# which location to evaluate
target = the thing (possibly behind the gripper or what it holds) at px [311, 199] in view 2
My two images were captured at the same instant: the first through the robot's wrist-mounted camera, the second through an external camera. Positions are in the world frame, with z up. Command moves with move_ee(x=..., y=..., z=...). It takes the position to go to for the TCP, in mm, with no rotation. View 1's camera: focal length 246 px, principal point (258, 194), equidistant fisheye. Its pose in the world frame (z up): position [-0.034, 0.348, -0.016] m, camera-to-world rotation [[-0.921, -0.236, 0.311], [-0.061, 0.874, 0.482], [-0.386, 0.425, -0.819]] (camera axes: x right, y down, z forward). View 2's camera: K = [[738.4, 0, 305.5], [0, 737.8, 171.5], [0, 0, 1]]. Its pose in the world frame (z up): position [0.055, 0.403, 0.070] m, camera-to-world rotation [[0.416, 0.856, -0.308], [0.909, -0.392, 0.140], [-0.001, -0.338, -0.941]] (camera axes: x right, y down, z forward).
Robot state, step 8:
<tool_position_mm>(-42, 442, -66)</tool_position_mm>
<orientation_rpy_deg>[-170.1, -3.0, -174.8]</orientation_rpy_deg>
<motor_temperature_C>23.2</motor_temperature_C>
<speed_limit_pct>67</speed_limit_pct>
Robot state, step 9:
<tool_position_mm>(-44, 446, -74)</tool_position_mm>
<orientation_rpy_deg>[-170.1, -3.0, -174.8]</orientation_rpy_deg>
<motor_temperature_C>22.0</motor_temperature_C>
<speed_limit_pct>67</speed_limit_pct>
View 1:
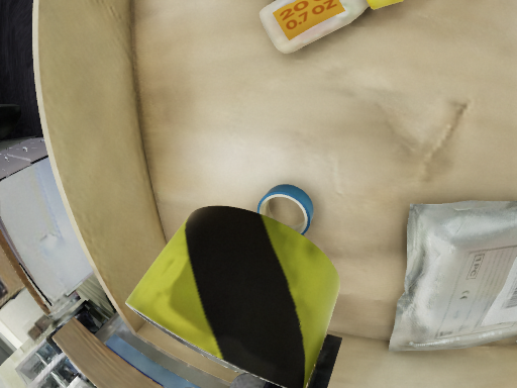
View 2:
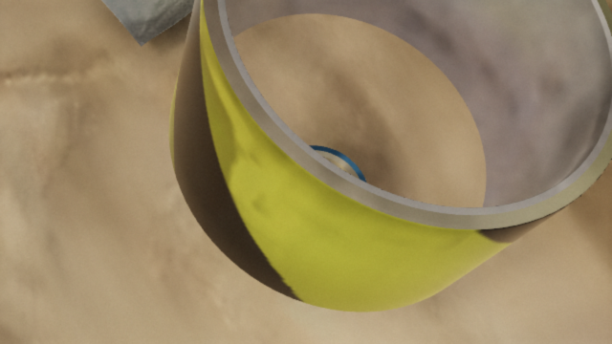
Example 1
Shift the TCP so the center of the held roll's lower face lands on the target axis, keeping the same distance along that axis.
move_ee(x=-45, y=438, z=-74)
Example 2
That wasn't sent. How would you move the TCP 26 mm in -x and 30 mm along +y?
move_ee(x=-70, y=476, z=-74)
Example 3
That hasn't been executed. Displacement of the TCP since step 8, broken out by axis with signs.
(-2, 4, -8)
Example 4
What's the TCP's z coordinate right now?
-74
